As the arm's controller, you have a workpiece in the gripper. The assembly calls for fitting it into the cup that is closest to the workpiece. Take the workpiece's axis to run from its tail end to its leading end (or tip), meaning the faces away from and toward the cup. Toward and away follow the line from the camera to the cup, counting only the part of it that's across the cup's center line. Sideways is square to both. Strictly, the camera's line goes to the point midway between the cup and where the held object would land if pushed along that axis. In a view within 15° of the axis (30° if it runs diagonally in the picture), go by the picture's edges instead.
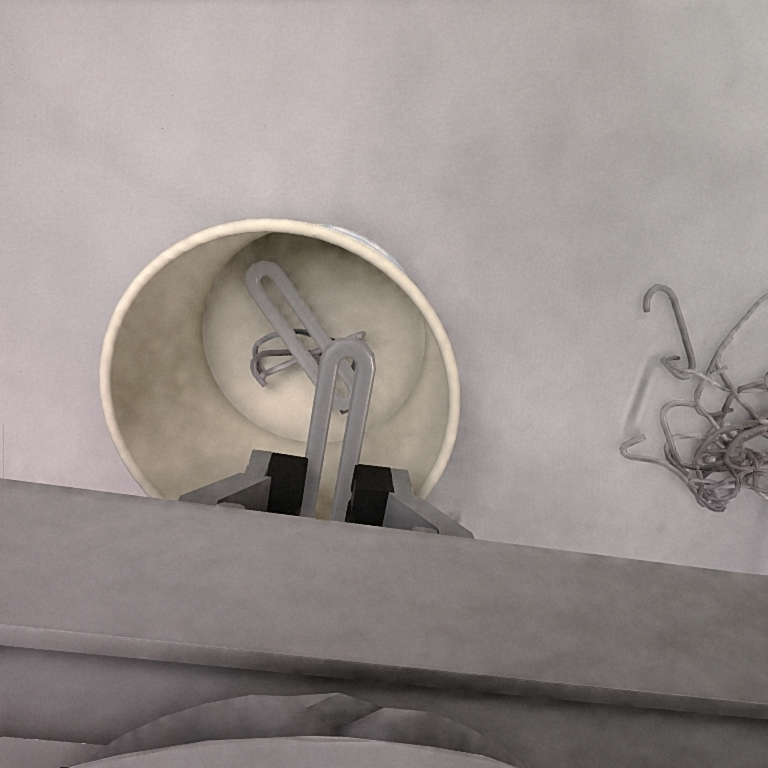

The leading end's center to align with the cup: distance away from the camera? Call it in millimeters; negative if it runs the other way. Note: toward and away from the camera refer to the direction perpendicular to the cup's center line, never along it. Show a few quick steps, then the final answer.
Leading end at (333, 445), cup at (278, 406)
Gap along the axis ≈ 2.9 mm
Pushed straight in, it lands at (335, 440)
Its miss has a component of 11.5 px further from the camera
Scale that way ≈ 3.43 px/mm
Offset = 11.5 / 3.43 = 3.4 mm
Answer: -3.4
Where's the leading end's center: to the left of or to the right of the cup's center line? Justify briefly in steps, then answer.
Leading end at (333, 445), cup at (278, 406)
Gap along the axis ≈ 2.9 mm
Pushed straight in, it lands at (335, 440)
Its miss has a component of 65.5 px to the right
Scale that way ≈ 3.78 px/mm
Offset = 65.5 / 3.78 = 17.3 mm
Answer: Right
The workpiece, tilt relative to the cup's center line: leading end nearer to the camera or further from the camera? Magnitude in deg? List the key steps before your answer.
If it were straight, the workpiece would be seen about 26° from end-on
It's seen about 24° from end-on
Its tail end leans 26 - 24 = 2° nearer to the camera, so its leading end points further from the camera
Answer: Further, 2°
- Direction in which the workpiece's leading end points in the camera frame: [-0.06, -0.32, 0.95]
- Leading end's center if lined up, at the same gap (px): (275, 410)
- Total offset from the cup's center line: 17.6 mm
